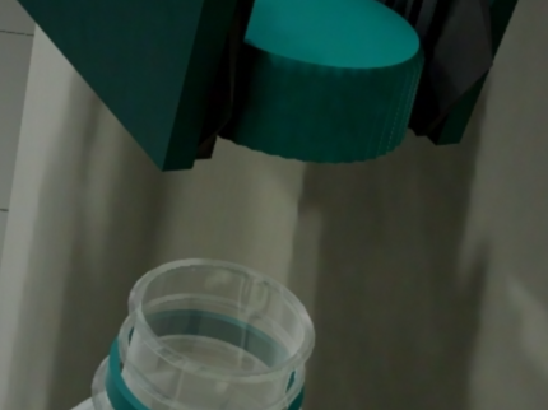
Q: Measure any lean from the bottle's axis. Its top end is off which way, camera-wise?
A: Away from the camera.

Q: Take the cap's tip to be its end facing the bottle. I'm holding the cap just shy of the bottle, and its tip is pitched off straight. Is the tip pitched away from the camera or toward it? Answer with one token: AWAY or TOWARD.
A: TOWARD

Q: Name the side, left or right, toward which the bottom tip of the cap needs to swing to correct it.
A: left
